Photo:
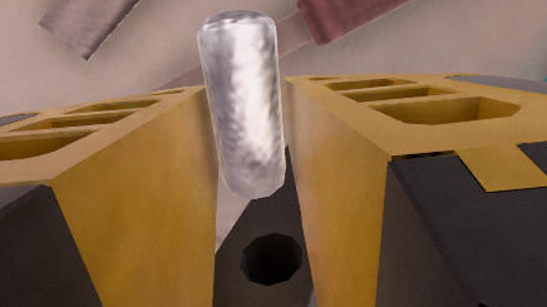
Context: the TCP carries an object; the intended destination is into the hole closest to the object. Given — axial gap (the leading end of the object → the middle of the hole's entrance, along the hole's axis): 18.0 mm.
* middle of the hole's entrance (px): (271, 257)
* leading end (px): (255, 181)
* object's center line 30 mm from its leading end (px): (240, 58)
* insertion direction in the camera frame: [0.16, 0.88, 0.45]
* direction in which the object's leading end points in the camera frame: [0.08, 0.86, 0.51]
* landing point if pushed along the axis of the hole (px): (268, 240)
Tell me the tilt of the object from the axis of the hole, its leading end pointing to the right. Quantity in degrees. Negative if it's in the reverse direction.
-4
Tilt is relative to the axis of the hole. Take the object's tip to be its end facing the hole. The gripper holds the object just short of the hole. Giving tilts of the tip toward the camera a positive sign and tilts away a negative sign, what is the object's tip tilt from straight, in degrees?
-4°
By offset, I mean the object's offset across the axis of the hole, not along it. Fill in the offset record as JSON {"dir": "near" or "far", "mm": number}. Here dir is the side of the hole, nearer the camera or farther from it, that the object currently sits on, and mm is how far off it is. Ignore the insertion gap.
{"dir": "far", "mm": 5.2}
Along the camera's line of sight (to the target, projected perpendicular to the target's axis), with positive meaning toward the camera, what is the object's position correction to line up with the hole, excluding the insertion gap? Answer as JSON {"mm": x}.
{"mm": 5.2}
